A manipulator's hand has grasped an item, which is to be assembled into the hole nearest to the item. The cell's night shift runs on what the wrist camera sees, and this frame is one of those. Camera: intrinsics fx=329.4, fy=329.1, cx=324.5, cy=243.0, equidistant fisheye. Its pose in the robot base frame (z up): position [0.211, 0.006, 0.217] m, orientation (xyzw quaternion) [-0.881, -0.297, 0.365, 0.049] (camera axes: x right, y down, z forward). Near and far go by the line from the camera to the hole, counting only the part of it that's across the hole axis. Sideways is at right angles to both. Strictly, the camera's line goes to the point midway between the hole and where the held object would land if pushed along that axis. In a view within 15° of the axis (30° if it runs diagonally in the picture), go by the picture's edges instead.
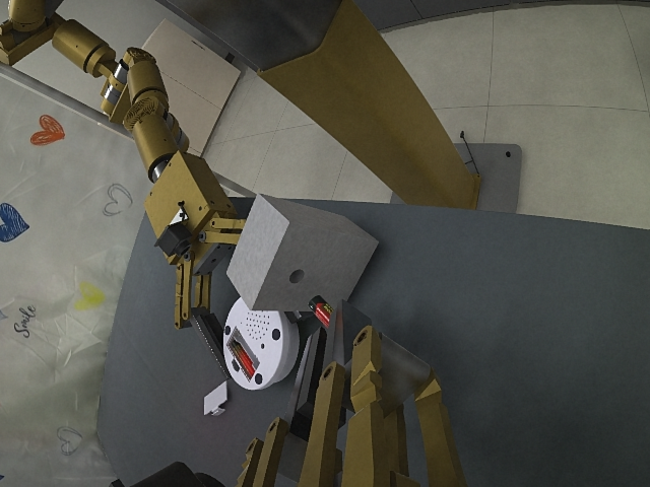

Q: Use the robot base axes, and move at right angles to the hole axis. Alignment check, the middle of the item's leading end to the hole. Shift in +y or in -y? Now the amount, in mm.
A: 3 mm +y
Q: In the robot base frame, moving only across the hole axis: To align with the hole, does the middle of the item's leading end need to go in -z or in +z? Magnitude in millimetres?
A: 3 mm +z
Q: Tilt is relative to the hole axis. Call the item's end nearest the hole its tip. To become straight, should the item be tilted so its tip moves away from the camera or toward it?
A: It should be tilted so its tip moves away from the camera.
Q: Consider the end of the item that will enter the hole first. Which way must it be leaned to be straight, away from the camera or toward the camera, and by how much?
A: Away from the camera, 12°
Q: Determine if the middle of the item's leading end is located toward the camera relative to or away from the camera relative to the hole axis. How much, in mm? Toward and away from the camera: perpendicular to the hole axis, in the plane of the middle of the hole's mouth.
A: 4 mm away
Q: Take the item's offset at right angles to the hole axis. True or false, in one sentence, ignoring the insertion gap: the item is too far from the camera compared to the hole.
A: True, it is too far from the camera.
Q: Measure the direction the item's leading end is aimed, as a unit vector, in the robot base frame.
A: [-0.98, 0.07, 0.20]
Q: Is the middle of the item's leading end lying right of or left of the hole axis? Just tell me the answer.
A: left
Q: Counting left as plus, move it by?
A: -2 mm
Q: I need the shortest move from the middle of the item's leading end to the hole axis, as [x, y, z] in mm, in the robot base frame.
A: [0.0, 3.4, 2.7]
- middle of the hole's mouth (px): (296, 276)
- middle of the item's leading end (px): (313, 299)
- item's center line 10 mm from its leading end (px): (323, 310)
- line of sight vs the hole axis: 48 degrees
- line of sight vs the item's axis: 65 degrees
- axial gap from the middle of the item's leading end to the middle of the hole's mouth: 20 mm
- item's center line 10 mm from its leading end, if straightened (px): (322, 309)
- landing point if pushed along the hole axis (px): (296, 281)
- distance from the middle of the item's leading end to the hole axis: 4 mm
